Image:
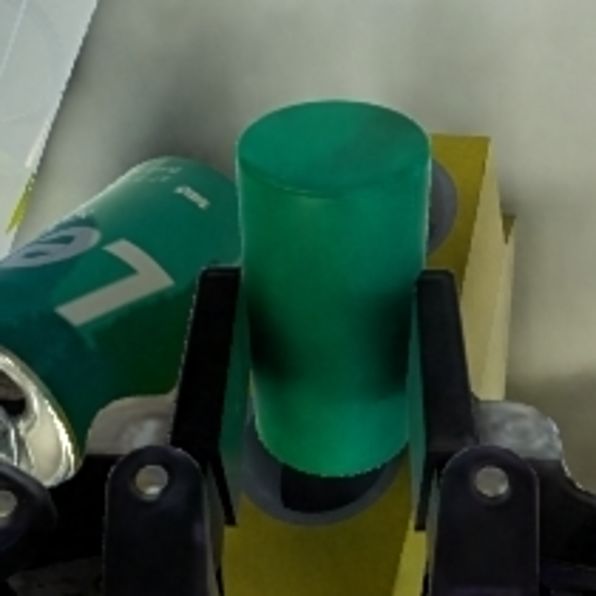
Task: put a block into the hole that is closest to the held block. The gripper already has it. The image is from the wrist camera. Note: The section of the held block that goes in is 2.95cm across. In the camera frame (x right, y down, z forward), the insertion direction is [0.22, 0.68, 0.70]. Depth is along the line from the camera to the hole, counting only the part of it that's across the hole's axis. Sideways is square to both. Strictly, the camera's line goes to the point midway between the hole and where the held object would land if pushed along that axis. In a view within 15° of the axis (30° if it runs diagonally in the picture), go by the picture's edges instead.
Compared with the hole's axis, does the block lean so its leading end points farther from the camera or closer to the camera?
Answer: Closer

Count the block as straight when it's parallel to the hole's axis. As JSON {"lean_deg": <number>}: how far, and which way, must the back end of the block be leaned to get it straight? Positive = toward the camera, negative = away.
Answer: {"lean_deg": 13.5}

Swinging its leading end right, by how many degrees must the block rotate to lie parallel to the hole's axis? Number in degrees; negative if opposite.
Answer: 21.1

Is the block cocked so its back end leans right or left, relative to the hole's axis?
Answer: Right

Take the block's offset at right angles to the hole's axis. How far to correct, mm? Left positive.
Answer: 5 mm

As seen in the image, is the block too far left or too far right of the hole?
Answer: Too far right

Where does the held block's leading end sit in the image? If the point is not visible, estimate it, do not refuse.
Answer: (335, 419)

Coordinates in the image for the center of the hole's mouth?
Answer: (316, 441)

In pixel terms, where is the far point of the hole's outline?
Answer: (280, 385)

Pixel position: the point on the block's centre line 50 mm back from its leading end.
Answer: (332, 194)

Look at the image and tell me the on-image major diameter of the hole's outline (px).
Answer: 152 px

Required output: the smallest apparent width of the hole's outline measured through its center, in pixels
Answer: 136 px

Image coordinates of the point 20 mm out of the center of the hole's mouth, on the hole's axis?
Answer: (290, 403)

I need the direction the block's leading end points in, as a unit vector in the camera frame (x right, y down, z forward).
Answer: [0.01, 0.91, 0.41]

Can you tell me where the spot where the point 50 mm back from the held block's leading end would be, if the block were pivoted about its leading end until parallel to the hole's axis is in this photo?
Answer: (256, 290)

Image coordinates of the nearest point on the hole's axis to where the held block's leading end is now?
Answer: (304, 424)

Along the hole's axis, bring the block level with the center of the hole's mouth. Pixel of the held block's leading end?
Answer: (345, 436)

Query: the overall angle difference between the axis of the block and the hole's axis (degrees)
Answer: 24.9°
